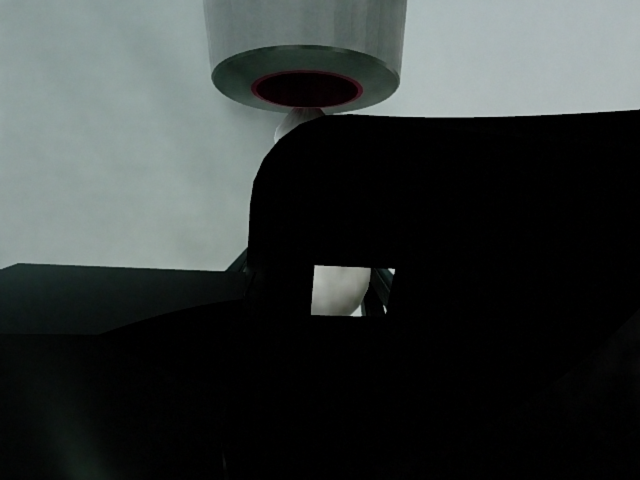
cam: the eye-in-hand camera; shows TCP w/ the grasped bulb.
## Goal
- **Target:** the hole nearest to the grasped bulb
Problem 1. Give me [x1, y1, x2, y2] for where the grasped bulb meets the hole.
[210, 0, 400, 190]
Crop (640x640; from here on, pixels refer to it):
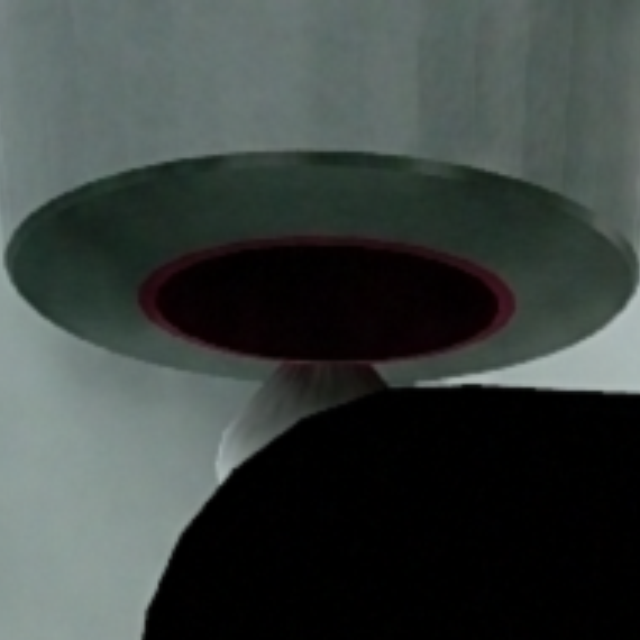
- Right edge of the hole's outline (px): (495, 318)
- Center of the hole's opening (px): (329, 315)
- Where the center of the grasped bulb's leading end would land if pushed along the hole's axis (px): (325, 326)
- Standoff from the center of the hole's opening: 3.6 mm
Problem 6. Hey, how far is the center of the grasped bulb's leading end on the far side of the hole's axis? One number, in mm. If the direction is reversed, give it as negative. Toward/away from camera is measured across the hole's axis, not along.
3.8
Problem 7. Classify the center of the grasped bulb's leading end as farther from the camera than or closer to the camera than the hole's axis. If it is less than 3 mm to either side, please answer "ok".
Farther
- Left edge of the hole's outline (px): (158, 312)
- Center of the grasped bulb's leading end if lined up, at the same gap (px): (329, 354)
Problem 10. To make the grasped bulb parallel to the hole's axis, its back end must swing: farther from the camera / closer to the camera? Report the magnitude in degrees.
Closer, 14°
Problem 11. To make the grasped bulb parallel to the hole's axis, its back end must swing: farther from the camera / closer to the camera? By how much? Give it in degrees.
Closer, 14°
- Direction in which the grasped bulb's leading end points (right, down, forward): [0.01, -0.86, -0.51]
